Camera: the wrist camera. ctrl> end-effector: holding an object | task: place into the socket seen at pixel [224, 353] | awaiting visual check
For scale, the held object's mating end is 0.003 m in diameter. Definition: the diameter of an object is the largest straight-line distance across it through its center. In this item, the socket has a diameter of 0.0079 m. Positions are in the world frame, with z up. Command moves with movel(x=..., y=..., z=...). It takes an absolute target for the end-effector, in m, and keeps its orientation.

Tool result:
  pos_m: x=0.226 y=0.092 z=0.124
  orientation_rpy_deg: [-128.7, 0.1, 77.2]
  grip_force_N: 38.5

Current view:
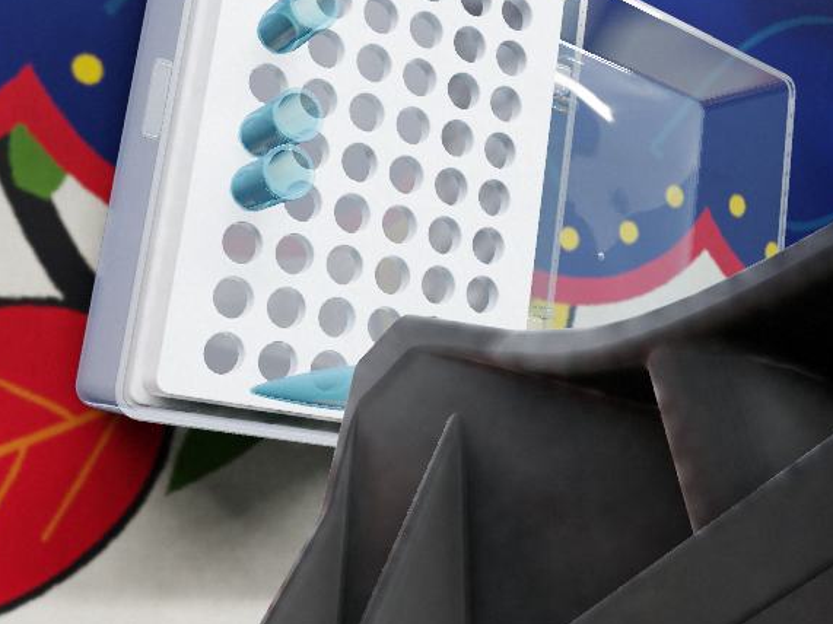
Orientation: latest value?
[-128.7, 0.1, 77.2]
